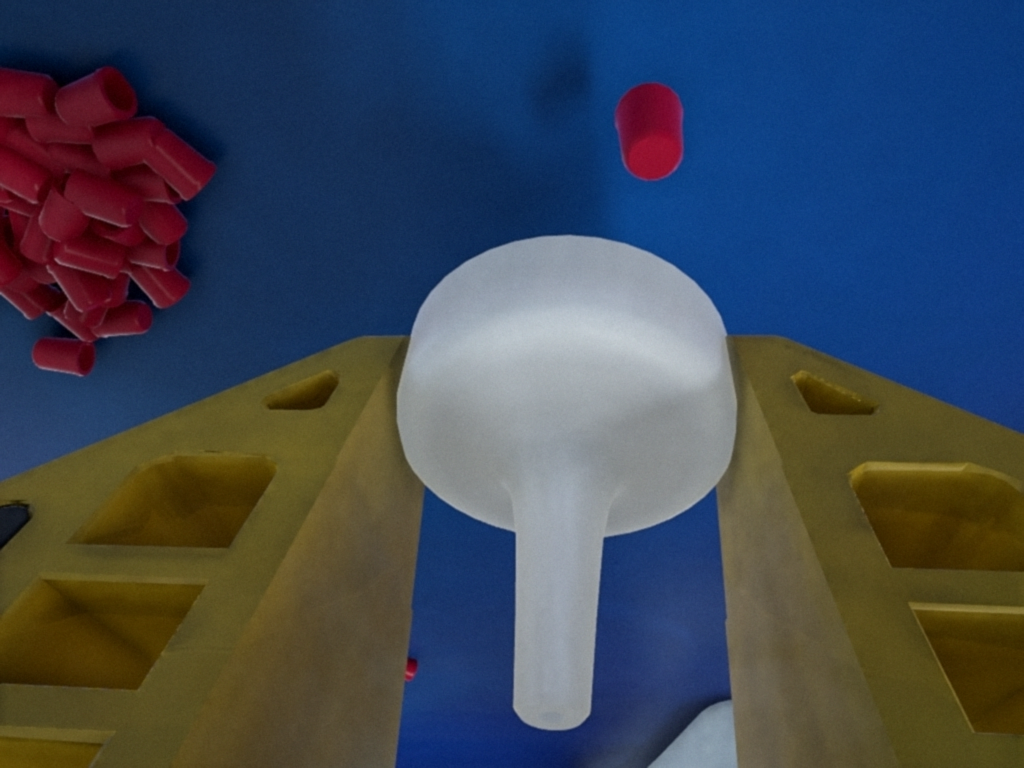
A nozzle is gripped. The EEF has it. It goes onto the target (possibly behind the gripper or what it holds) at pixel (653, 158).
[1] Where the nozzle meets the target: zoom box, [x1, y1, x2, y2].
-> [270, 70, 890, 690]
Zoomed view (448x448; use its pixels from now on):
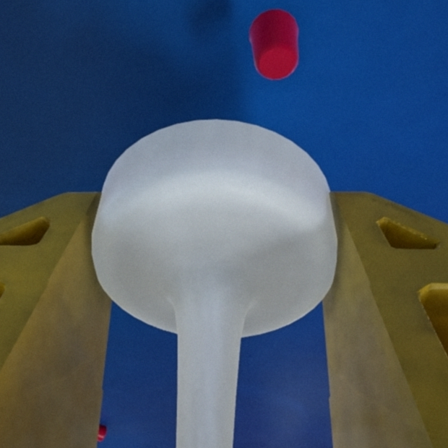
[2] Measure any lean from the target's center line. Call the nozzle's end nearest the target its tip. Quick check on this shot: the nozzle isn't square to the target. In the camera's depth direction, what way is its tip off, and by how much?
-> Away from the camera, 2°
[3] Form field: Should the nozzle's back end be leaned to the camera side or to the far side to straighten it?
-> The back end should be leaned 2° to the far side.
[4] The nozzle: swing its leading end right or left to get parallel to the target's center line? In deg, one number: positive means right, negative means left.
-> -1
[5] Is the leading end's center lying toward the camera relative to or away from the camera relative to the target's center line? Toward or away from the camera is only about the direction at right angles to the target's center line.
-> away
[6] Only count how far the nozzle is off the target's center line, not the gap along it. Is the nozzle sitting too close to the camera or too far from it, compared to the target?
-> Too far
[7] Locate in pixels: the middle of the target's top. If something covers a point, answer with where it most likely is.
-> (276, 64)
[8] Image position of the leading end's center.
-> (214, 212)
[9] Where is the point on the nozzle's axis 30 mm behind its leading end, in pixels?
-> (205, 410)
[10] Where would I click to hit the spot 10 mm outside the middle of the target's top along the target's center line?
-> (280, 100)
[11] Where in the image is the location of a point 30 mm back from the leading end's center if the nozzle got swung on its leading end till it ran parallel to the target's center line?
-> (210, 415)
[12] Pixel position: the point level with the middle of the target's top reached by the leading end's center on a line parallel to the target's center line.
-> (217, 98)
